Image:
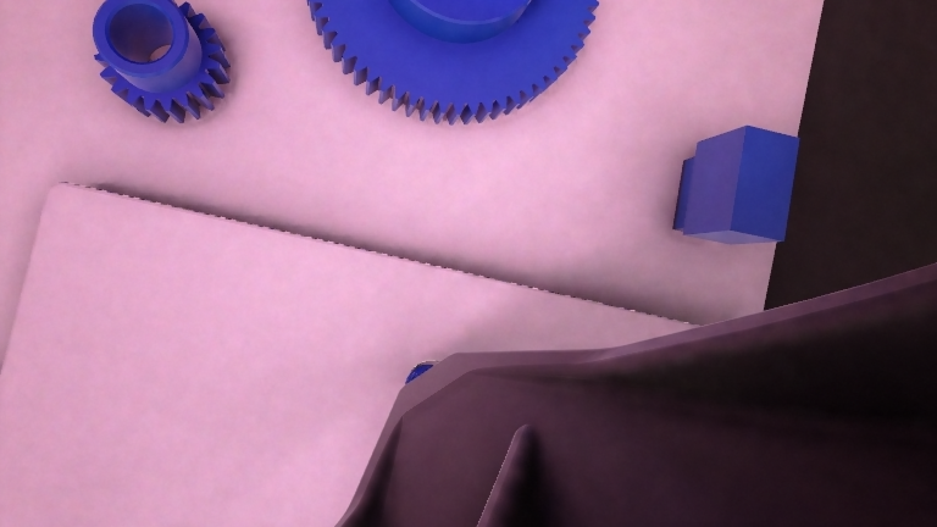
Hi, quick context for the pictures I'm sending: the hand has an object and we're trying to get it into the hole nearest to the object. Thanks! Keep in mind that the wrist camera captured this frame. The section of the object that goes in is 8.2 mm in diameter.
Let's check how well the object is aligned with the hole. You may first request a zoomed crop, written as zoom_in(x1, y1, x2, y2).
zoom_in(370, 310, 500, 440)
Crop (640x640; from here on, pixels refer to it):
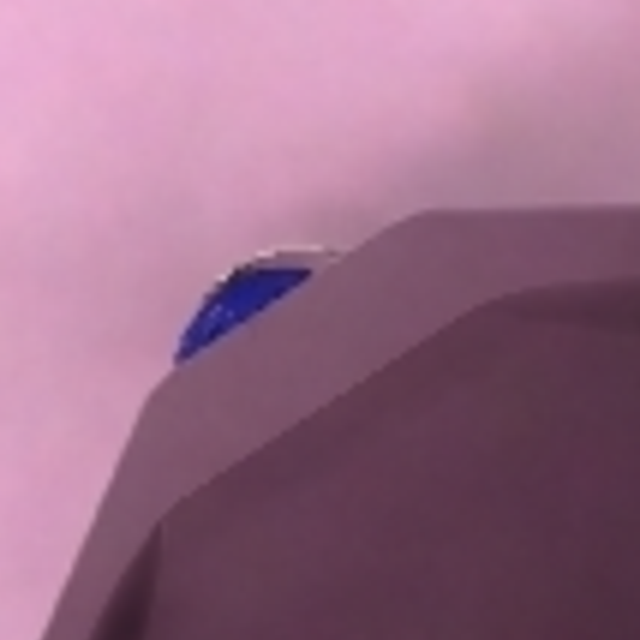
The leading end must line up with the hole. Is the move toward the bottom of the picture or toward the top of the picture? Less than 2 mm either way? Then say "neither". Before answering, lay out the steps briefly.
Leading end at [277, 368], hole at [299, 364]
Gap along the axis ≈ 7.3 mm
Pushed straight in, it lands at [255, 334]
Its miss has a component of 31.1 px toward the top of the picture
Scale that way ≈ 25.05 px/mm
Offset = 31.1 / 25.05 = 1.2 mm
Answer: neither
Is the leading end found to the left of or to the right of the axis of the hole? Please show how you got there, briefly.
Leading end at [277, 368], hole at [299, 364]
Gap along the axis ≈ 7.3 mm
Pushed straight in, it lands at [255, 334]
Its miss has a component of 43.6 px to the left
Scale that way ≈ 24.91 px/mm
Offset = 43.6 / 24.91 = 1.8 mm
Answer: Left
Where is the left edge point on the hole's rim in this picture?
[185, 368]
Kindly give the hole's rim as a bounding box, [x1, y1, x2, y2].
[185, 251, 411, 477]
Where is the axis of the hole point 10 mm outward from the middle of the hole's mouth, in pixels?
[333, 413]
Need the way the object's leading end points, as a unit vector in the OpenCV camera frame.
[-0.24, -0.14, 0.96]
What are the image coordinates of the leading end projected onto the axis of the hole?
[323, 399]
